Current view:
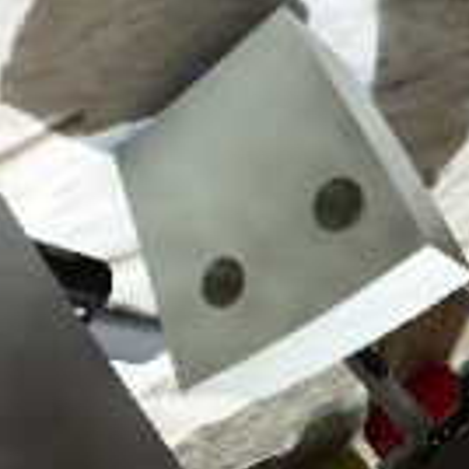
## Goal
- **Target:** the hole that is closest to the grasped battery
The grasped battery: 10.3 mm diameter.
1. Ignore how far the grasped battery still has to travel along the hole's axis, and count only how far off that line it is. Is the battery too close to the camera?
No.
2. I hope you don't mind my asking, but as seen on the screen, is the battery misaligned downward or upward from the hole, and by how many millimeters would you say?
Downward, 7.4 mm
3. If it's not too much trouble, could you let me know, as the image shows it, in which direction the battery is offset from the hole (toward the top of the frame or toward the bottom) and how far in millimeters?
Toward the bottom of the frame, 7.4 mm
